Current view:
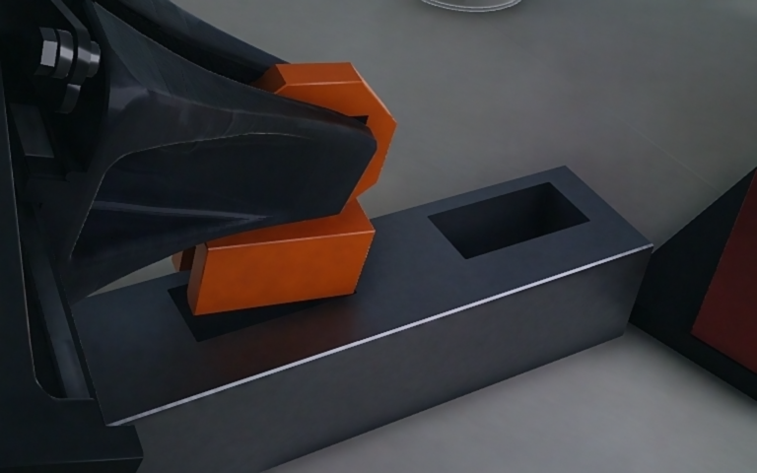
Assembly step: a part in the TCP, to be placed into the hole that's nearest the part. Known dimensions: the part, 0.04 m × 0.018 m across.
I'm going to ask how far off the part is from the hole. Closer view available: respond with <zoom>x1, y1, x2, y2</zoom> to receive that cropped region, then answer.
<zoom>120, 20, 520, 420</zoom>
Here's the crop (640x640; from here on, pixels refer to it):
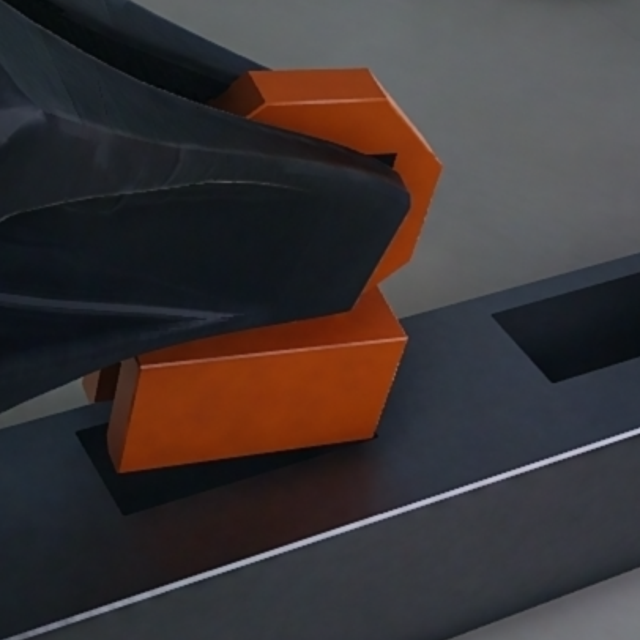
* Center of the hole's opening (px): [228, 434]
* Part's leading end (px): [229, 411]
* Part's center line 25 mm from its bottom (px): [263, 286]
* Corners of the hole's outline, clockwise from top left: [74, 431], [321, 361], [379, 437], [123, 516]
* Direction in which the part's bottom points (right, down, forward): [-0.26, 0.72, 0.65]
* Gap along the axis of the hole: 5 mm

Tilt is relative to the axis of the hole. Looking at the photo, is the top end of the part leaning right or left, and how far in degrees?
Right, 9°

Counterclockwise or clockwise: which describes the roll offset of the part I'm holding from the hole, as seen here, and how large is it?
Clockwise, 5°.

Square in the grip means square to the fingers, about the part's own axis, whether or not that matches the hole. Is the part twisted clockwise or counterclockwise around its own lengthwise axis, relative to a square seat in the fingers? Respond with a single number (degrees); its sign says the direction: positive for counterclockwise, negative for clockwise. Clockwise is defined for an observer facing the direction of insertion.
0

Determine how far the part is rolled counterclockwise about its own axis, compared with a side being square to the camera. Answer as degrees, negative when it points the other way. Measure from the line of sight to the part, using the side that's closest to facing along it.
30

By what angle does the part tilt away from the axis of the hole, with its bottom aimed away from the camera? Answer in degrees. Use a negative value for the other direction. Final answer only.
3
